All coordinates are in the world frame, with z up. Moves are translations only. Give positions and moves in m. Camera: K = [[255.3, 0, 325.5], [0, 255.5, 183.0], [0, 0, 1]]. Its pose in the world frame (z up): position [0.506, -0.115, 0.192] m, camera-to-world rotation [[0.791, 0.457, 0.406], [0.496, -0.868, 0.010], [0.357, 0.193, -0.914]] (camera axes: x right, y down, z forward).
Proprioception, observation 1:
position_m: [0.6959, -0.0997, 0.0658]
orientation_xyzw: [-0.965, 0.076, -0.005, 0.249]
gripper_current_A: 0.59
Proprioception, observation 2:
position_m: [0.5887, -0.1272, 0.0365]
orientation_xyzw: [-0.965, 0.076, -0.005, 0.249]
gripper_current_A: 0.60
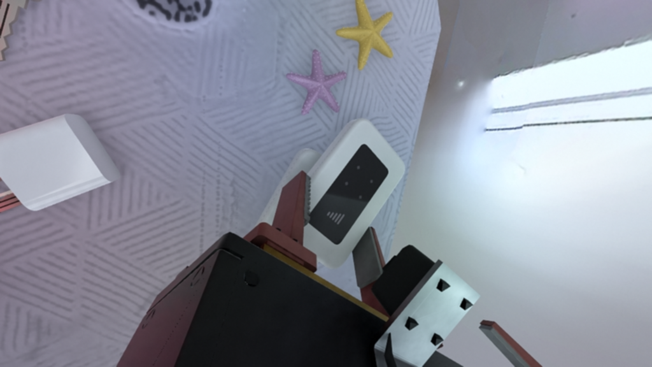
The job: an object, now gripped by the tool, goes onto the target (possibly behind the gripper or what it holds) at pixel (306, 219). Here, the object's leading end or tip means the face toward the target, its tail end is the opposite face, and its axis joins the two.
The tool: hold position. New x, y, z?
[0.5887, -0.1272, 0.0365]
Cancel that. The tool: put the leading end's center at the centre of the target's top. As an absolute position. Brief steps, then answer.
Now at [0.5887, -0.1272, 0.0365]
Move by [-0.0066, -0.0308, -0.0124]
x: 0.5887 - 0.0066 = 0.5821
y: -0.1272 - 0.0308 = -0.1580
z: 0.0365 - 0.0124 = 0.0241
=> [0.5821, -0.1580, 0.0241]
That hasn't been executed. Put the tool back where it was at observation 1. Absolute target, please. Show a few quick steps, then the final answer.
Now at [0.5887, -0.1272, 0.0365]
Move by [0.1072, 0.0275, 0.0293]
x: 0.5887 + 0.1072 = 0.6959
y: -0.1272 + 0.0275 = -0.0997
z: 0.0365 + 0.0293 = 0.0658
=> [0.6959, -0.0997, 0.0658]
